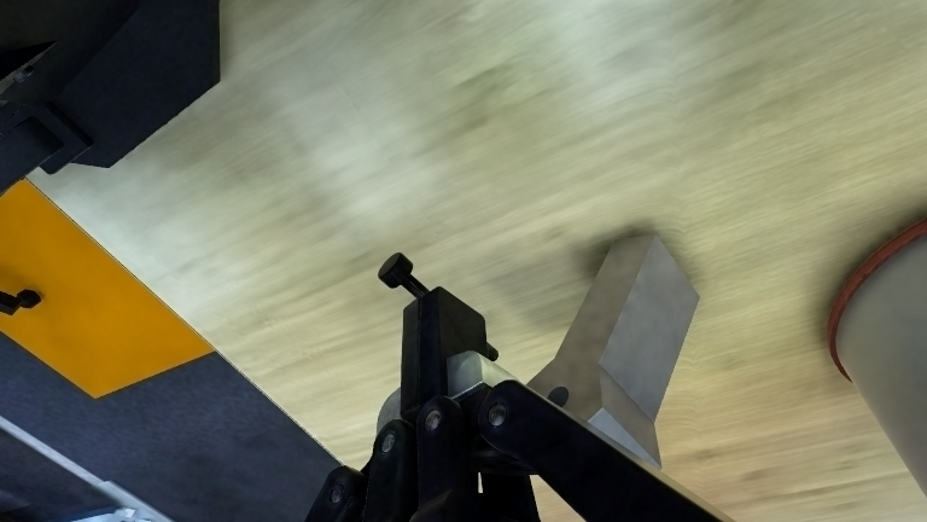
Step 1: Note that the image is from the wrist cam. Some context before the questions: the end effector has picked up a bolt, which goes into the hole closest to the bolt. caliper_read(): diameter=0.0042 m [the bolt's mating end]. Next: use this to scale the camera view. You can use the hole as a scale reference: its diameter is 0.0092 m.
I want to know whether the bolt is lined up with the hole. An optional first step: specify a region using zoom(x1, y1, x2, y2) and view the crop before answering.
zoom(460, 340, 590, 470)
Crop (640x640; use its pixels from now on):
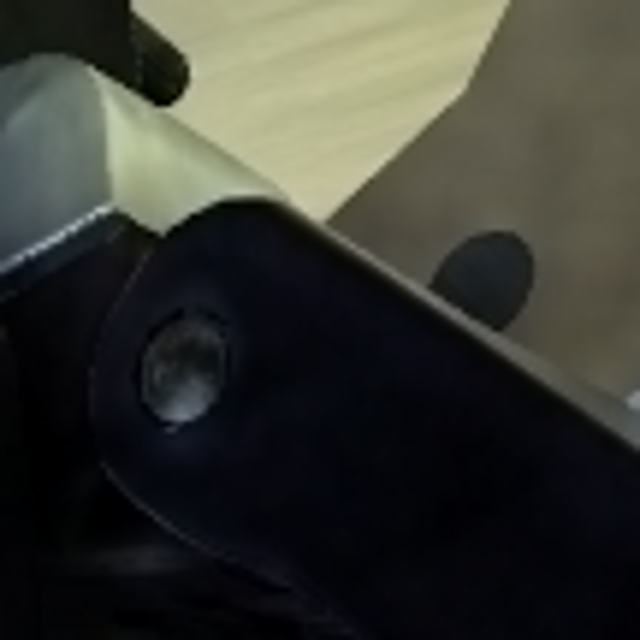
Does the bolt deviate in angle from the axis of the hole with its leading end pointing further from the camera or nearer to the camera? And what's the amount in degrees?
Can't tell exactly from this view: somewhere between 24 deg nearer and 6 deg further. I'd look again from closer, or from another side.
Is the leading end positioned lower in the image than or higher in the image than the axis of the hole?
lower
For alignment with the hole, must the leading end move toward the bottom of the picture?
no
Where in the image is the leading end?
(172, 87)
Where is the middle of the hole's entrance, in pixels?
(478, 287)
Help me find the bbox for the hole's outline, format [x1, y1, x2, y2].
[424, 230, 534, 347]
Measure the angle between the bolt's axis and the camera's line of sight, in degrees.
57
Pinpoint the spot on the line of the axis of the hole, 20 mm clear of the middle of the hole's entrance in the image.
(314, 127)
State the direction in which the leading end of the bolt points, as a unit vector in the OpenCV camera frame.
[0.67, 0.63, 0.39]
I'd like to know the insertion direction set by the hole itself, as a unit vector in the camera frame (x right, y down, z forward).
[0.63, 0.65, 0.42]
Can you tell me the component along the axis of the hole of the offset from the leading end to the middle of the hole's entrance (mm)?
31.3
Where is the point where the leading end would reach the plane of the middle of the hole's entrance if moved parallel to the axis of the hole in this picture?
(441, 342)
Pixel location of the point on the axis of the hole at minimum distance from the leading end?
(214, 30)
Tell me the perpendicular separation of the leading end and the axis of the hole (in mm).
4.7
